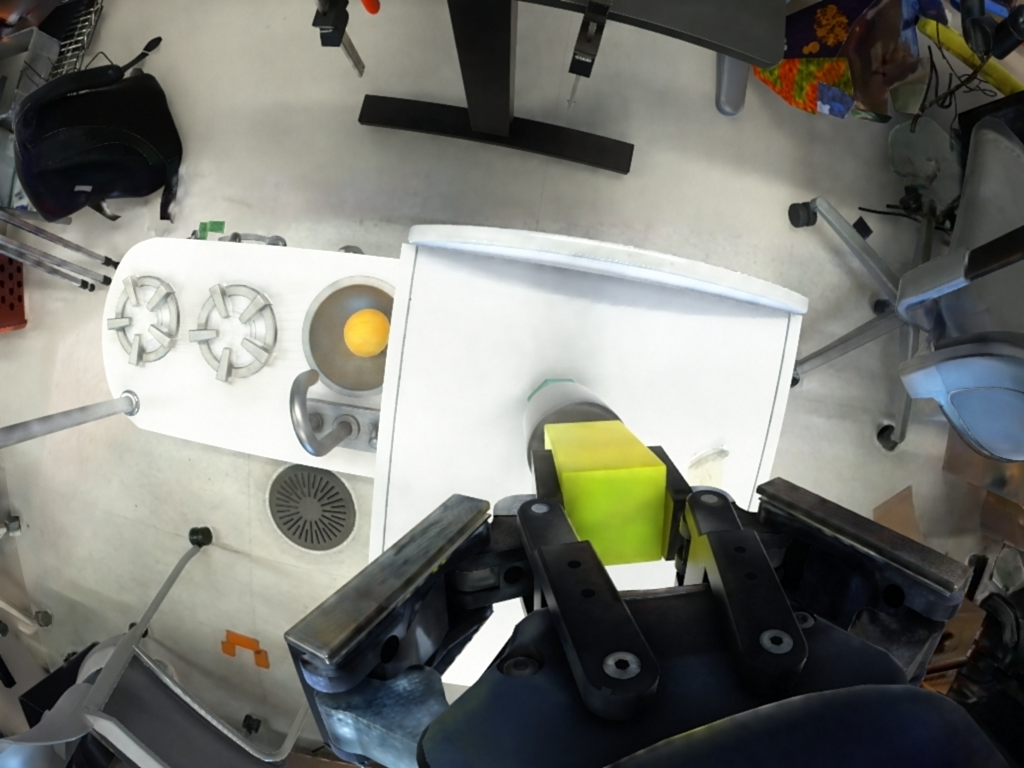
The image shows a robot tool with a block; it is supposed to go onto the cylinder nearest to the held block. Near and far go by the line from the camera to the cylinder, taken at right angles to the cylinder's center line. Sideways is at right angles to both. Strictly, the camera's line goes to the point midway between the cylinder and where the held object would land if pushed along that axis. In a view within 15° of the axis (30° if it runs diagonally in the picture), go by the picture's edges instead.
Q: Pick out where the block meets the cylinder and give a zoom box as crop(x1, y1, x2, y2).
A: crop(520, 330, 710, 520)
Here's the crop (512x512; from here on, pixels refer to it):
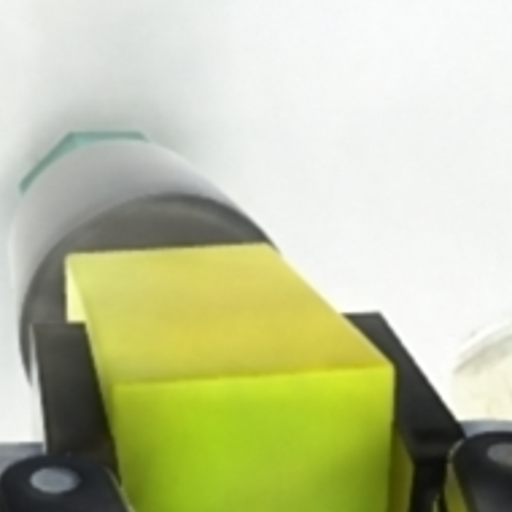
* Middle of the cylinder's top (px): x=164, y=336
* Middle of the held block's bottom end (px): x=170, y=348
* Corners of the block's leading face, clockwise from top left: x=65, y=252, x=270, y=241, x=270, y=438, x=71, y=452
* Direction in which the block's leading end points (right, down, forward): [-0.02, -0.14, 0.99]
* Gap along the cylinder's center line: 1.23 cm
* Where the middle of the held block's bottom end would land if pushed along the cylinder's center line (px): x=159, y=325
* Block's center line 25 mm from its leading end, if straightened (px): x=198, y=404

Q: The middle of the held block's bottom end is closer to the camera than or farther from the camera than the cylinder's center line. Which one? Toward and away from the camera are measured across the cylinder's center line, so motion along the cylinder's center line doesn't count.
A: Closer

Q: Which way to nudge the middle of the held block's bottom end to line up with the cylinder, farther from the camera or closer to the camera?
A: Farther

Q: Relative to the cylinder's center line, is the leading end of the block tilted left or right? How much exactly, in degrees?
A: 0°

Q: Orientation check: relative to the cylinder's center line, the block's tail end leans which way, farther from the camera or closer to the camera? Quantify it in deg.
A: 0°
